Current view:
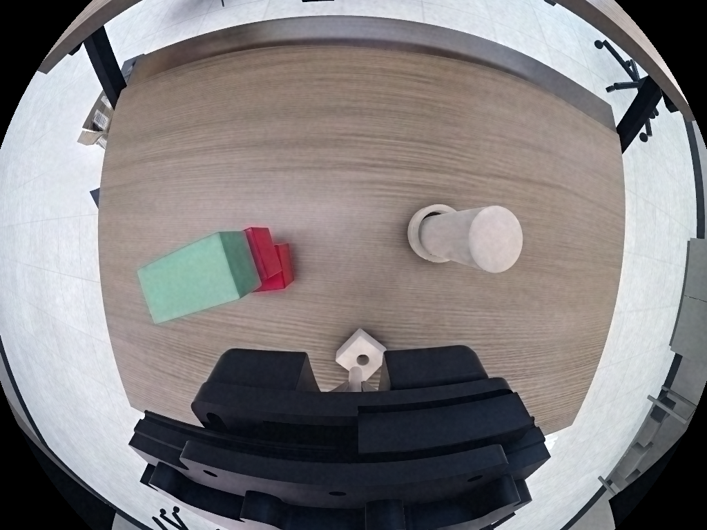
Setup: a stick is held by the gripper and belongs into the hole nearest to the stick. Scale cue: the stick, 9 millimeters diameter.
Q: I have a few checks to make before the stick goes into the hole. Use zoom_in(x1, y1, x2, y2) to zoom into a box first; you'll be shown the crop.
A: zoom_in(300, 330, 400, 430)
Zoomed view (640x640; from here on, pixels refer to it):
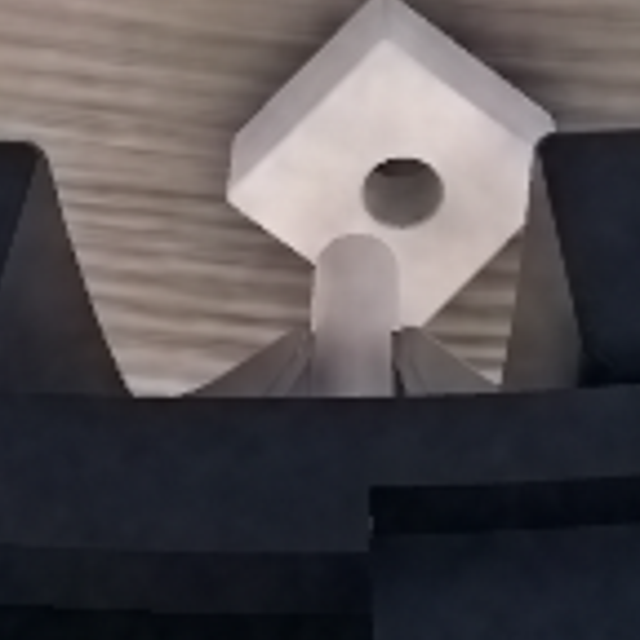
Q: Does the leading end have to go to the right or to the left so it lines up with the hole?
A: right
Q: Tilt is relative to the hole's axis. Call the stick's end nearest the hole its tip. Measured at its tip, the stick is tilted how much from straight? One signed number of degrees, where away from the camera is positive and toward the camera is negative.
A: +6°
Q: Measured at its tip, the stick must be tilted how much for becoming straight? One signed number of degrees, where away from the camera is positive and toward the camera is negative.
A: -6°
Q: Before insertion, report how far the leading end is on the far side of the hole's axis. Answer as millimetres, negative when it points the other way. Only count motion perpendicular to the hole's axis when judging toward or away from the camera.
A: 0.0
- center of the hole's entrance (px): [402, 194]
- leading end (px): [356, 268]
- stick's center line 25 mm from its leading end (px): [355, 375]
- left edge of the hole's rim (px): [362, 196]
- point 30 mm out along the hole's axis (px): [413, 332]
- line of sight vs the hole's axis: 29°
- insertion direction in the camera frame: [0.00, -0.13, 0.99]
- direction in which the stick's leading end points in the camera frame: [0.02, -0.02, 1.00]
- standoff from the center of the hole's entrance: 16.6 mm
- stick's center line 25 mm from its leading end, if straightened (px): [359, 399]
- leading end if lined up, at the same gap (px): [408, 266]
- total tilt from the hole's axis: 7°
